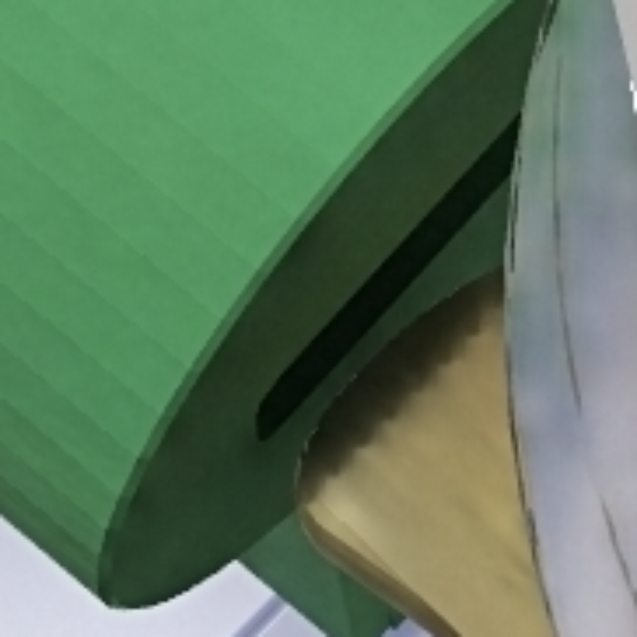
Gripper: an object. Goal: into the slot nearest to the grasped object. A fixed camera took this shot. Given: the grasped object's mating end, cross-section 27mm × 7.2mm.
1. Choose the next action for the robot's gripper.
Swing the object's tail end 5.4° up in the image and 8.4° farther from the camera, pivoting on its leading end. Move the object 4.7 mm up in the image and 3.9 mm closer to the camera. Then guide it straight in.

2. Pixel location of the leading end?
[398, 344]

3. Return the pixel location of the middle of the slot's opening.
[409, 260]

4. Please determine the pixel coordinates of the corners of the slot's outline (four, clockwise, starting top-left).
[561, 67], [557, 122], [258, 451], [254, 403]

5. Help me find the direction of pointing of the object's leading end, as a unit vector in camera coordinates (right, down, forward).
[-0.64, -0.66, 0.38]

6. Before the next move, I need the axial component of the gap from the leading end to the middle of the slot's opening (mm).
2.3

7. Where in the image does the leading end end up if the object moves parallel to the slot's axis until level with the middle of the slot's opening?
[373, 323]
